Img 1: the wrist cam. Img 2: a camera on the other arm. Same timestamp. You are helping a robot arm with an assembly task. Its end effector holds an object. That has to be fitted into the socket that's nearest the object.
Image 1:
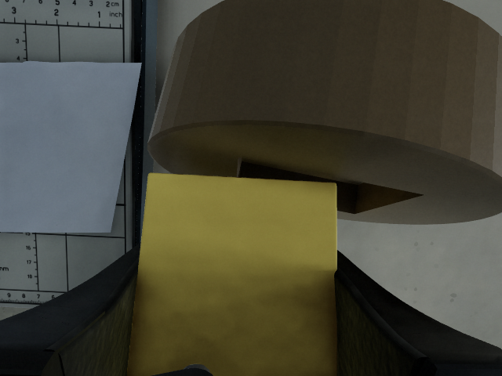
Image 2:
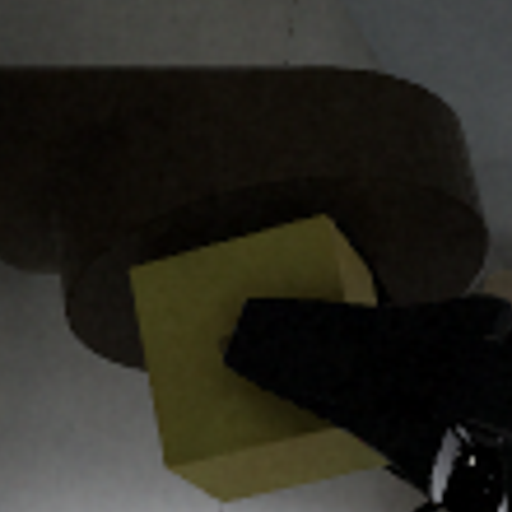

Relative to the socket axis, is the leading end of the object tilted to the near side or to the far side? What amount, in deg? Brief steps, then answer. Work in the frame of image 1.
Leading end at [241, 192]
50 mm back along its center line: [235, 321]
If it were straight, that would be at [215, 319]
The difference has a component of 0.7 px to the far side
At about 0.62 px/mm, that's 0.7 / 0.62 = 1.1 mm
Its tail end leans asin(1.1 / 50) = 1° that way, so its leading end points to the near side
Final answer: Near side, 1 degree

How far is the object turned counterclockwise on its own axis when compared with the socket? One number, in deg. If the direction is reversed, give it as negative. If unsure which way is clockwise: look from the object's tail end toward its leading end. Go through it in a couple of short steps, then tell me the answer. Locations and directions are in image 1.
Across its leading end, its midline runs from [166, 188] to [314, 195]
Matched to the socket, that would run from [166, 188] to [314, 195]
So it's rolled about 0°
Final answer: 0

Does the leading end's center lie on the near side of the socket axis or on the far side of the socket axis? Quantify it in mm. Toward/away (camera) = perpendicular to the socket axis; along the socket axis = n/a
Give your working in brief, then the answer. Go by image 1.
Image 1: leading end at [241, 192], socket at [309, 191]
Image 2: leading end at [252, 268], socket at [276, 287]
Let g be the gap along the axis, d the offset away from image 1's camera, and s the offset to the right in image 1
s ≈ -27.4 mm
In image 1 it looks 4.4 mm out along the axis: 0.98 g + 0.21 d + 0.02 s = 4.4
In image 2 it looks -5.9 mm across the axis (right is positive): -0.96 d + 0.28 s = -5.9
Solving: g = 5.4 mm, d = -1.8 mm
Final answer: Near side, 1.8 mm
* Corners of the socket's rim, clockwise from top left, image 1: [237, 156], [424, 194], [354, 214], [235, 190]
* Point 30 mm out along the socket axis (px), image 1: [297, 265]
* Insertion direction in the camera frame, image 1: [0.19, -0.96, 0.19]
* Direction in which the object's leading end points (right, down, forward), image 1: [0.04, -0.98, 0.18]
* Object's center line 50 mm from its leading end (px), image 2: [286, 429]
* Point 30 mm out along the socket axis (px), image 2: [293, 375]
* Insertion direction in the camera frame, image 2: [-0.09, -0.88, 0.46]
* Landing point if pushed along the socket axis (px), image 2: [249, 252]
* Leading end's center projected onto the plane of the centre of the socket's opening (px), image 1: [243, 179]

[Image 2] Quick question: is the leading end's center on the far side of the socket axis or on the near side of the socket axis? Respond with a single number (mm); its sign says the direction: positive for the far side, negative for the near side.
-26.8
